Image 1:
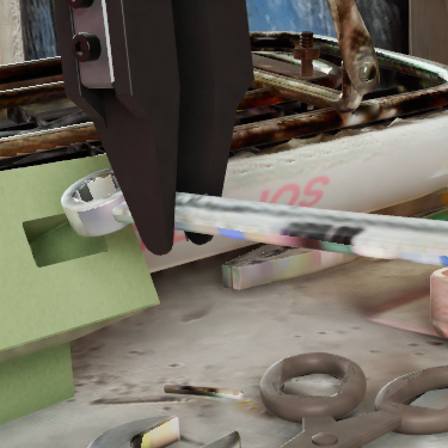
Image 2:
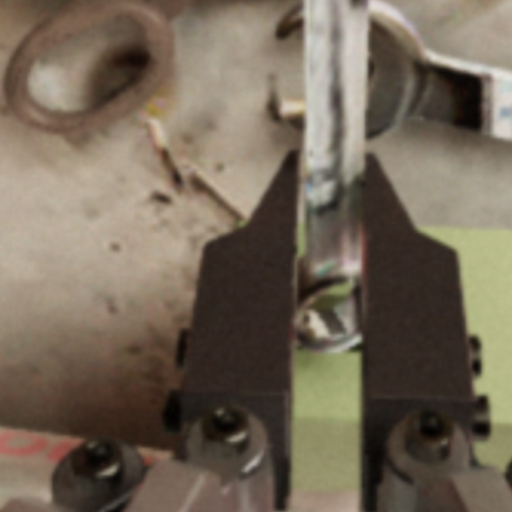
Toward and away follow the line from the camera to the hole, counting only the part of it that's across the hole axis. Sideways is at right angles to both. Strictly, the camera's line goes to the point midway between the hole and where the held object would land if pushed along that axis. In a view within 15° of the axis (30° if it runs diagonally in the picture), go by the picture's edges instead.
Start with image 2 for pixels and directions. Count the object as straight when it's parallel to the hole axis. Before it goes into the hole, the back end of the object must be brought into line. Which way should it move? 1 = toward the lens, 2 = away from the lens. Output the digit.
1

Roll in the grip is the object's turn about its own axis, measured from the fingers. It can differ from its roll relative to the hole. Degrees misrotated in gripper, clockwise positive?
-22°

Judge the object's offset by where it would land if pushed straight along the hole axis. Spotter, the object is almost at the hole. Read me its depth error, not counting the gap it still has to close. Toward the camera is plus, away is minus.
+6.7 mm

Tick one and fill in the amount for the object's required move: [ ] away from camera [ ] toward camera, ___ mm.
Away from camera, 6.7 mm

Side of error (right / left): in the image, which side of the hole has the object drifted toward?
Left

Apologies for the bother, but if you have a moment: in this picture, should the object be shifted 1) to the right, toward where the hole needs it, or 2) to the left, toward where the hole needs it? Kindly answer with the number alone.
1

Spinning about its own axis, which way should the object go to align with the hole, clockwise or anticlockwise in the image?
It should go clockwise.

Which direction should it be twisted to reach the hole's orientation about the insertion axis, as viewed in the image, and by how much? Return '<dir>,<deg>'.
clockwise,23
